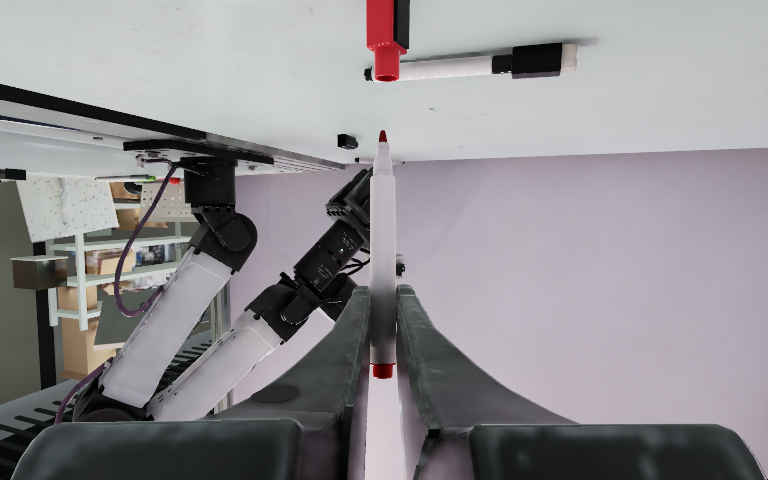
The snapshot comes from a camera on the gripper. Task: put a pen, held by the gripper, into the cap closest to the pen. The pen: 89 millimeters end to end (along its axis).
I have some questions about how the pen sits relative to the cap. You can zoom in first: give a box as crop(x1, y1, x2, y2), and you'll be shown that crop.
crop(300, 40, 470, 210)
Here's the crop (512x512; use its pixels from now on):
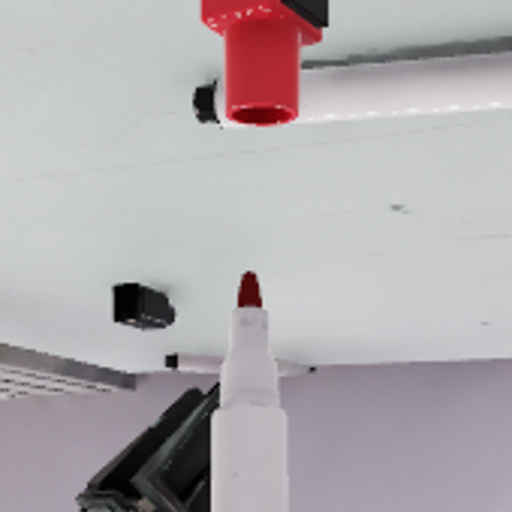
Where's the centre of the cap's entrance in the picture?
(262, 115)
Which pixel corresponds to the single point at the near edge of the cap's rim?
(262, 106)
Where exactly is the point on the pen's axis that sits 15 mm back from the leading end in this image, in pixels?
(249, 389)
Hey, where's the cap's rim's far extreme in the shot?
(261, 124)
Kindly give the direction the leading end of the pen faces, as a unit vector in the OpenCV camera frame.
[0.00, -0.99, 0.15]
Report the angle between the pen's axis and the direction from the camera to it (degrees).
67
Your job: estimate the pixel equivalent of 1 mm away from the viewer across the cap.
2.5
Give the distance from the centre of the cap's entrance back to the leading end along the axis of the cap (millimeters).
19.1
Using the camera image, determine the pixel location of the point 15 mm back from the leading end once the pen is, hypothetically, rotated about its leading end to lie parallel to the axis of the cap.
(249, 394)
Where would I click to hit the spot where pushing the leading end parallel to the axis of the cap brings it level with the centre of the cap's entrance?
(249, 115)
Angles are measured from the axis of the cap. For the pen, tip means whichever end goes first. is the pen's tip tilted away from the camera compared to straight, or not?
yes
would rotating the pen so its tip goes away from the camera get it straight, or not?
no
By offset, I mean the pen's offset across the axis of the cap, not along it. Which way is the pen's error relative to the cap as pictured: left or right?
Left
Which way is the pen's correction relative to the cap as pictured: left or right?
Right
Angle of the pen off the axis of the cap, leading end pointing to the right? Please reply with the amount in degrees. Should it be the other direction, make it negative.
0
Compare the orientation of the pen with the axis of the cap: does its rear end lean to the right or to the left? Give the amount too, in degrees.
0°
